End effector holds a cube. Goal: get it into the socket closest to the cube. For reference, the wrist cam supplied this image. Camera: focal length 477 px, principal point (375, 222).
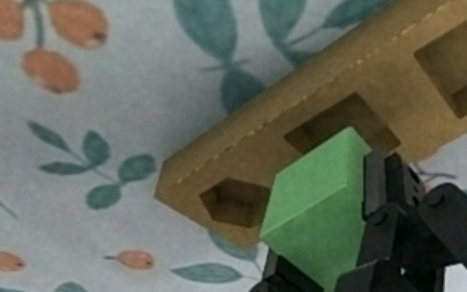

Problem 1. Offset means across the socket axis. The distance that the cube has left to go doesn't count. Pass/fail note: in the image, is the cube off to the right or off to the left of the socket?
Off to the left

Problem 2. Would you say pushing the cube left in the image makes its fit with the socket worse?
Yes

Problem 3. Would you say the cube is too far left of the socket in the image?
Yes

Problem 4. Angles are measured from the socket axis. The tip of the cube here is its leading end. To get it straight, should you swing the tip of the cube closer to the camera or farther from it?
closer

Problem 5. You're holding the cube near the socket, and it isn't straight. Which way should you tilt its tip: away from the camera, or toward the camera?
toward

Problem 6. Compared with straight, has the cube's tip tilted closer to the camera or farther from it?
Farther from the camera.

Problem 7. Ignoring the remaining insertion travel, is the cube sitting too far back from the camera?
No.

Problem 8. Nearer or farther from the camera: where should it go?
farther

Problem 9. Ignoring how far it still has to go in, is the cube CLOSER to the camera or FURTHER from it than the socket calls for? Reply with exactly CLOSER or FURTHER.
CLOSER

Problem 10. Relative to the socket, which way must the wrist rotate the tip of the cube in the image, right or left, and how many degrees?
Left, 4.0 degrees

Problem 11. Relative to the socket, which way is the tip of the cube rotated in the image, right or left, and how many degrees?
Right, 4.0 degrees
